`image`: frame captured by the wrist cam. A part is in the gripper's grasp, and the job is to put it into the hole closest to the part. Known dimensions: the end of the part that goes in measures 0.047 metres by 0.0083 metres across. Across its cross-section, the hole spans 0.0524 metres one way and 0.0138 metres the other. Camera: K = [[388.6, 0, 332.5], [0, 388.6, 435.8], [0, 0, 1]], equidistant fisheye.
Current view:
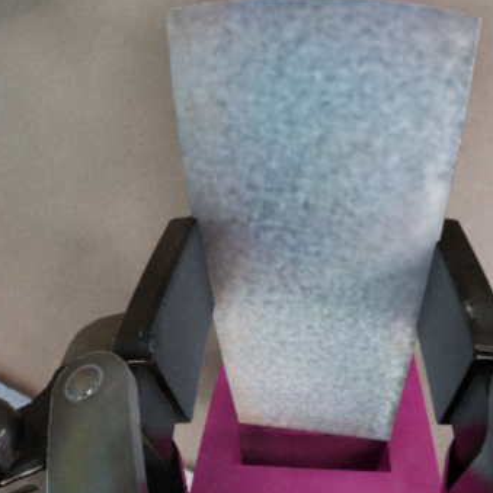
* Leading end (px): (314, 421)
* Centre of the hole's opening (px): (312, 451)
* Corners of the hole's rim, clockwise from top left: (237, 430), (387, 439), (391, 472), (231, 464)
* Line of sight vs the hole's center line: 36°
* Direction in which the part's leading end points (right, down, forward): [-0.04, 0.56, 0.82]
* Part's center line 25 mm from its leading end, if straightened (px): (321, 360)
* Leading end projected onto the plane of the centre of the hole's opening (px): (312, 447)

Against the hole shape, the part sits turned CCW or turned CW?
CW

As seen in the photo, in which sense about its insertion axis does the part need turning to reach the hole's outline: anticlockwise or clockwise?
anticlockwise

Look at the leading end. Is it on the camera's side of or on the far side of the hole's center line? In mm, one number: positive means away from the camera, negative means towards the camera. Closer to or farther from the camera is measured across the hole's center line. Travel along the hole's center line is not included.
1.6

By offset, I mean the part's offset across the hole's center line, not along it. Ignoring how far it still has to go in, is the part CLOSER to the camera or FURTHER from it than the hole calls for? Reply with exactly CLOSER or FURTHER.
FURTHER

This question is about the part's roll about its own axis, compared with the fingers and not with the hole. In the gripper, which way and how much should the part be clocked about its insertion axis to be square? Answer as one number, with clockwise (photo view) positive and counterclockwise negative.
-9°

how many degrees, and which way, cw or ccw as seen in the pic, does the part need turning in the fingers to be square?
9° ccw

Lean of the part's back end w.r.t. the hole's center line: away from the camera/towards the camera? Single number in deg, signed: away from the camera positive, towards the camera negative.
-4

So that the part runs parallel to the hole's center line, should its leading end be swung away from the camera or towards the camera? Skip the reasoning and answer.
Towards

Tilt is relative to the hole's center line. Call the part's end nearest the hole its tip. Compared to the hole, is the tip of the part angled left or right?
Right.
